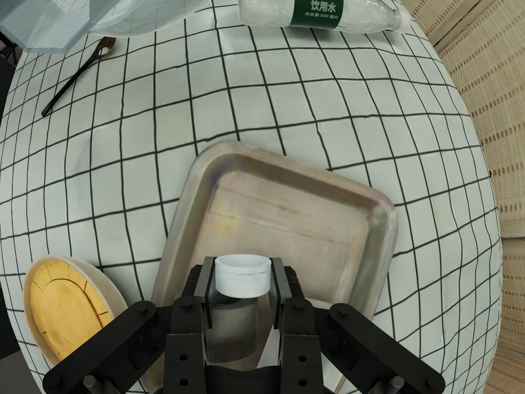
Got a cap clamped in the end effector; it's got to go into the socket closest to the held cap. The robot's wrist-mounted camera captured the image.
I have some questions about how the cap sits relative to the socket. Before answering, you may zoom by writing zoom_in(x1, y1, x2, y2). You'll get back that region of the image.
zoom_in(140, 170, 350, 380)
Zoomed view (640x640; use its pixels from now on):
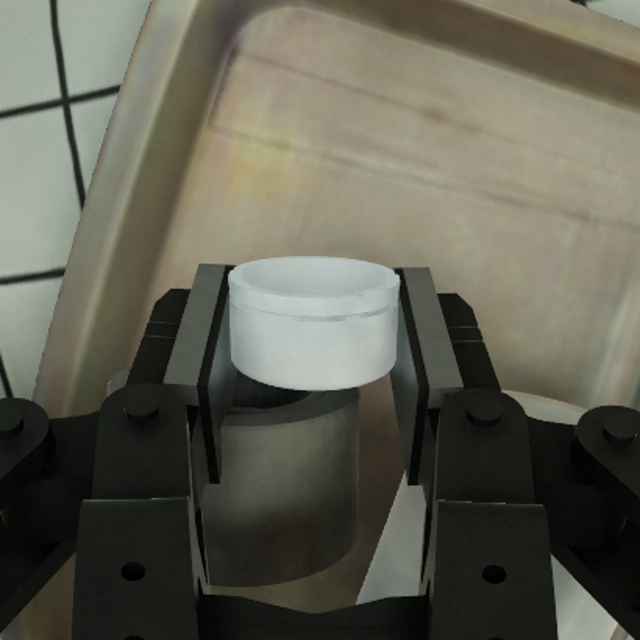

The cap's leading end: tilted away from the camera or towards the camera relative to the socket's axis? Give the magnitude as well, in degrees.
away, 6 degrees

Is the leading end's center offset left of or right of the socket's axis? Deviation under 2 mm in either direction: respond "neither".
right

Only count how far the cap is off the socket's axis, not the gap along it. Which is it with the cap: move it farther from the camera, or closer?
Move it farther from the camera, 8.2 mm.

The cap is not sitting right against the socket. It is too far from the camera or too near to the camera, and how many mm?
Too near to the camera, by 8.2 mm.
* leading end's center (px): [313, 360]
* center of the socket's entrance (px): [233, 384]
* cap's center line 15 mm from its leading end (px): [314, 283]
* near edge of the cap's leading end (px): [318, 393]
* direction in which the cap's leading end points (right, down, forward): [-0.03, 1.00, -0.03]
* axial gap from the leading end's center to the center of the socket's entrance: 7.4 mm
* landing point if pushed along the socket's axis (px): [313, 398]
